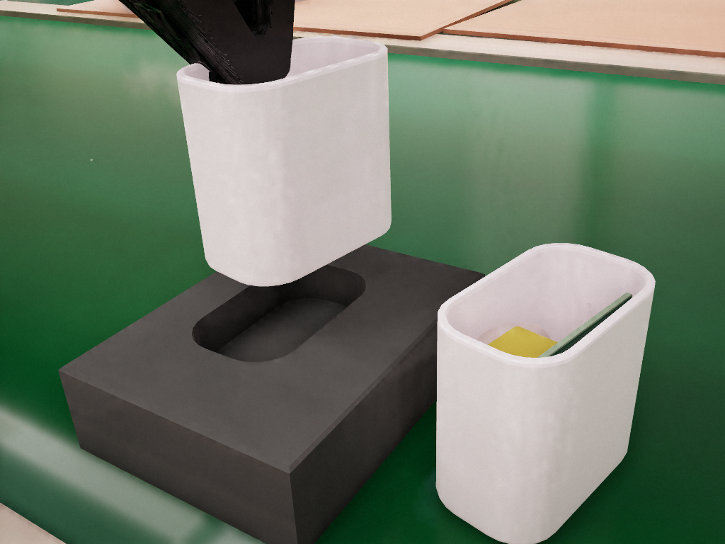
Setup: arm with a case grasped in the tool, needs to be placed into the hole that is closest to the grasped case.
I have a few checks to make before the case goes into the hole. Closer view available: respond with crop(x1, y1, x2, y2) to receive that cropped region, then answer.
crop(120, 0, 540, 420)
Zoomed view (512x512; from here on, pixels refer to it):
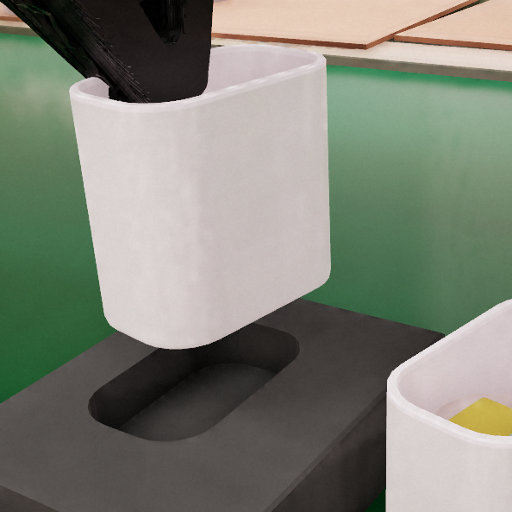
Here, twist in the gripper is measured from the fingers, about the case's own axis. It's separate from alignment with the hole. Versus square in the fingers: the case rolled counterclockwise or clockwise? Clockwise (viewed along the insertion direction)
Clockwise
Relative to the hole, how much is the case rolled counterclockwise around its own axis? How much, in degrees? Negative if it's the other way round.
-10
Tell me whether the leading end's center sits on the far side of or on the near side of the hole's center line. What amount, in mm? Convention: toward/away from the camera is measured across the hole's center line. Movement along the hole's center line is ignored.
1.9 mm to the far side
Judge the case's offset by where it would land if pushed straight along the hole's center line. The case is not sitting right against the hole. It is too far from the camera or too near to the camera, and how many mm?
Too far from the camera, by 1.9 mm.
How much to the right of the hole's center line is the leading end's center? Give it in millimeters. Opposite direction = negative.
5.9
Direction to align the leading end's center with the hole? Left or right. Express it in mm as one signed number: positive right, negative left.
-5.9
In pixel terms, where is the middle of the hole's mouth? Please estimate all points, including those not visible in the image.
(198, 373)
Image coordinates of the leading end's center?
(222, 294)
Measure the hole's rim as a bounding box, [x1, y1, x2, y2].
[87, 319, 299, 441]
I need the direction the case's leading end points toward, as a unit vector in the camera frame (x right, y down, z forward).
[0.04, 0.88, 0.48]
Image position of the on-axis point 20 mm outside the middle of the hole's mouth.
(189, 281)
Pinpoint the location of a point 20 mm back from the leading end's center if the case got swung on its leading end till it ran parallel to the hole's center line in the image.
(213, 194)
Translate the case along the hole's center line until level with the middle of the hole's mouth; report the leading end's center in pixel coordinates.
(228, 365)
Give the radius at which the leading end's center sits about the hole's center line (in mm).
6.2
